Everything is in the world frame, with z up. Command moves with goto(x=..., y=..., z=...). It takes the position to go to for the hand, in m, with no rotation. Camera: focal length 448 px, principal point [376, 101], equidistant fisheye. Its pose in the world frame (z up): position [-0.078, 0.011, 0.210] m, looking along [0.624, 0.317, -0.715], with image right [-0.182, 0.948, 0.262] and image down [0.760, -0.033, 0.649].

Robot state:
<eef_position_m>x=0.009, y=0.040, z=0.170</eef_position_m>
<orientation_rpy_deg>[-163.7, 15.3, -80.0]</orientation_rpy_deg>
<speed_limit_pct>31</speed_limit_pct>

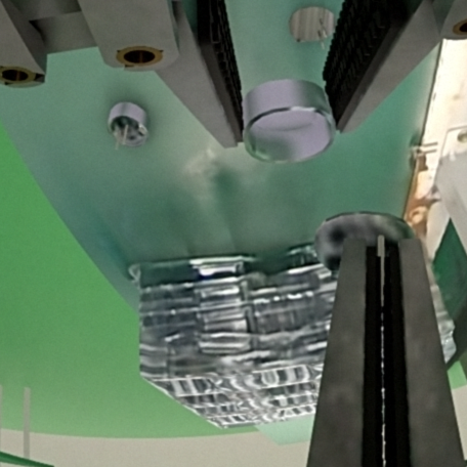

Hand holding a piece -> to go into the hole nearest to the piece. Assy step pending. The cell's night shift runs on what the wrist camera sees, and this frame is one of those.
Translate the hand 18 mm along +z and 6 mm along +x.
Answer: goto(x=0.015, y=0.040, z=0.188)
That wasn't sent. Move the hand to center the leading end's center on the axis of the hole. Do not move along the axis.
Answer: goto(x=0.010, y=0.028, z=0.170)
